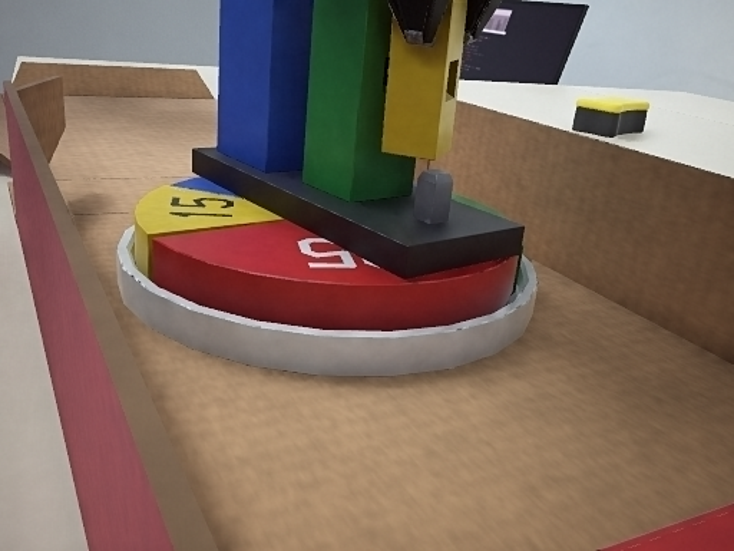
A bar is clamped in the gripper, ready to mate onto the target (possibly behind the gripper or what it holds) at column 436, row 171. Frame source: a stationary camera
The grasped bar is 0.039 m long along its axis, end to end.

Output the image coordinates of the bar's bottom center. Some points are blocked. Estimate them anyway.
(416, 151)

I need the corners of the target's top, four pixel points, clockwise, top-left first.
(419, 169), (436, 168), (453, 173), (436, 175)

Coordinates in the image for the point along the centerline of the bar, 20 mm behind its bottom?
(424, 69)

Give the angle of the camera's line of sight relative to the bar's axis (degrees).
78°

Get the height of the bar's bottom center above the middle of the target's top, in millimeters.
2.9 mm

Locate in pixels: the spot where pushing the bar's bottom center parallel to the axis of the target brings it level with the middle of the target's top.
(415, 162)

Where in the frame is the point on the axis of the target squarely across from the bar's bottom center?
(438, 160)

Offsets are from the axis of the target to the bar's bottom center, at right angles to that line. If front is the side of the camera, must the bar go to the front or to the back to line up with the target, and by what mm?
To the front, 7.8 mm.

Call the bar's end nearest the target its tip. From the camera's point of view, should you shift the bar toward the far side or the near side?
The near side

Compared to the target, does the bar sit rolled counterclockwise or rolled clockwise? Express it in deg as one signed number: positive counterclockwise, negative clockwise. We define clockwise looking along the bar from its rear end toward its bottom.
30

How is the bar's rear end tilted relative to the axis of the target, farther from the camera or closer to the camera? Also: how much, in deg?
closer, 2°

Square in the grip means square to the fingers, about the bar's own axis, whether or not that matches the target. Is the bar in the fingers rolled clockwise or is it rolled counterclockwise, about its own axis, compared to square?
counterclockwise

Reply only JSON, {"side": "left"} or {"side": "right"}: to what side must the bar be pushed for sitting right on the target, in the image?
{"side": "right"}
